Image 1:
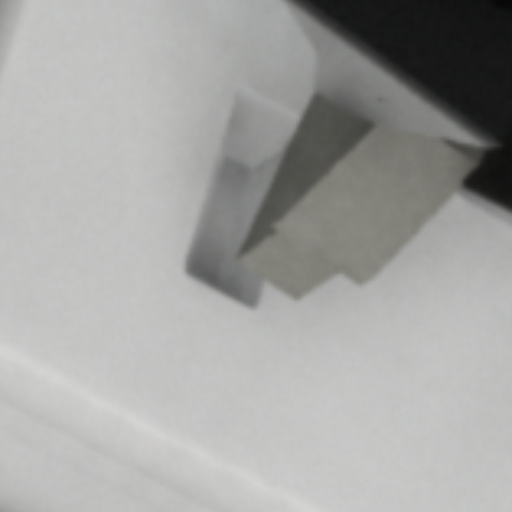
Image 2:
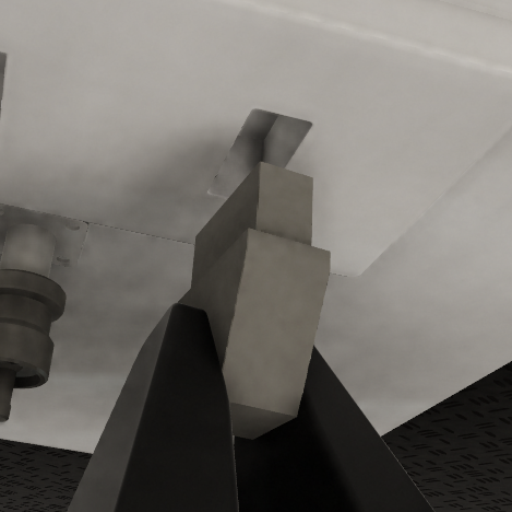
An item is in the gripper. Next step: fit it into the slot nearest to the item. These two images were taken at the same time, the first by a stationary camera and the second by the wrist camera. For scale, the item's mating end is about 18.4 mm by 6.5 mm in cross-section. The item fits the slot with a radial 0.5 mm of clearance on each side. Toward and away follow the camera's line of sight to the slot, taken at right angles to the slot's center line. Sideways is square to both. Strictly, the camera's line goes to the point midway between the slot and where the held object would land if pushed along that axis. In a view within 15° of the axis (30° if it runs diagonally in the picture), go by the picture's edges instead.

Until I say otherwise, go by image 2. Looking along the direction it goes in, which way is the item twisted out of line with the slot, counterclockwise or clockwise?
It's twisted 7° clockwise out of line.

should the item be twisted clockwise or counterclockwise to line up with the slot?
counterclockwise

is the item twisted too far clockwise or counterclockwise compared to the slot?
clockwise

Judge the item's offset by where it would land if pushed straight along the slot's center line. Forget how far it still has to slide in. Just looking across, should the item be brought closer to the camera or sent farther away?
farther away

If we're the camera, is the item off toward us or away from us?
toward us

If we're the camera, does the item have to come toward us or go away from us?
away from us
